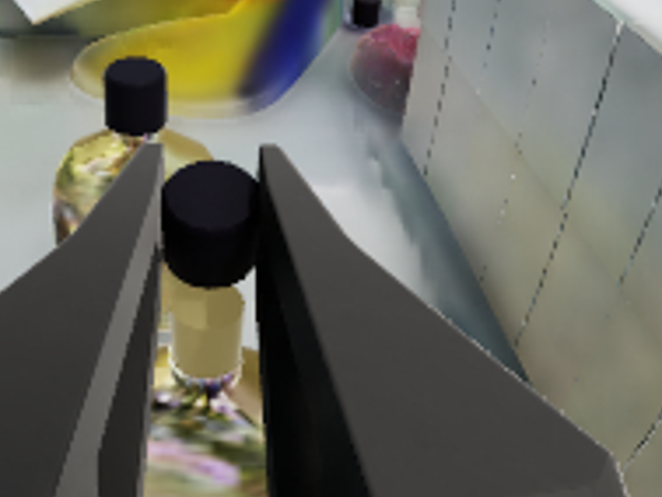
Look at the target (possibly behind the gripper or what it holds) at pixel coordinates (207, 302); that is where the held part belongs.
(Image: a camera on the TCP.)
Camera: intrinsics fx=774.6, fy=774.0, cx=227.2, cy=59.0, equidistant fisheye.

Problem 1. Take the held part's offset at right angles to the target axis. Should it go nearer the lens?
Yes
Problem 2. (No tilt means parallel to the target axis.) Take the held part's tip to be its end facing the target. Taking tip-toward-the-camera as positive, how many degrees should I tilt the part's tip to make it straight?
12 degrees
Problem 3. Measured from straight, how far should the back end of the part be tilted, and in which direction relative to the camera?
12°, away from the camera
